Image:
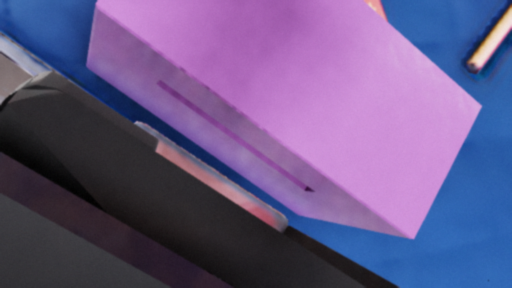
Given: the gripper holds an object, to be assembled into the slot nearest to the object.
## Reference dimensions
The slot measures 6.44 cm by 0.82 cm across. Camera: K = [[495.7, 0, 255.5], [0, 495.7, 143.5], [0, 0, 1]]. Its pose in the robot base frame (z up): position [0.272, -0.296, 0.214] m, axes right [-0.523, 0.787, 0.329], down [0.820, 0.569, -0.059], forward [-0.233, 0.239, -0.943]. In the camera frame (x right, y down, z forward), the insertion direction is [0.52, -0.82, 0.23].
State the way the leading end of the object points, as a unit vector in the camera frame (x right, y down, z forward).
[0.50, -0.84, 0.22]

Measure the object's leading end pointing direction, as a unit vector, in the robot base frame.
[-1.00, -0.03, 0.00]

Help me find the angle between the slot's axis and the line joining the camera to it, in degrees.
77°

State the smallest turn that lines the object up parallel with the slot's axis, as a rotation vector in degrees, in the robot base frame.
[0, 0, -1]

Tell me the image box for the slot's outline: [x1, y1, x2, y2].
[155, 79, 315, 192]

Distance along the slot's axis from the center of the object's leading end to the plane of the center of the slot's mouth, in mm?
14.1 mm

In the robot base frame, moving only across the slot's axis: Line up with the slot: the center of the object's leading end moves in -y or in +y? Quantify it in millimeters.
+y, 1.6 mm

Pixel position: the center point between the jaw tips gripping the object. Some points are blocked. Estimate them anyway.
(199, 197)

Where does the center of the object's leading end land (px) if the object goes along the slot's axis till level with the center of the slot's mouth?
(240, 135)

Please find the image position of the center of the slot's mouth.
(238, 139)

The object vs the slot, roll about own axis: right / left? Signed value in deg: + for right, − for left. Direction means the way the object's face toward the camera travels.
2

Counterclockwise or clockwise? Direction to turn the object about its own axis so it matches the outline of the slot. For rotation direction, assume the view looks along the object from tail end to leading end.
Counterclockwise

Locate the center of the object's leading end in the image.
(217, 171)

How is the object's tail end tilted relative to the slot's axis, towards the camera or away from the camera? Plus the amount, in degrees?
Away, 1°

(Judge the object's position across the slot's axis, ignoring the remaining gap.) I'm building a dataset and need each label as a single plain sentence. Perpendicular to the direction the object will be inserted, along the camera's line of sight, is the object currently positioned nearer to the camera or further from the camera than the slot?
It is positioned nearer to the camera.

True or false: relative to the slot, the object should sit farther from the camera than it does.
True

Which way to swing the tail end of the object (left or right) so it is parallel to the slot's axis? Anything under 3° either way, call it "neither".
neither
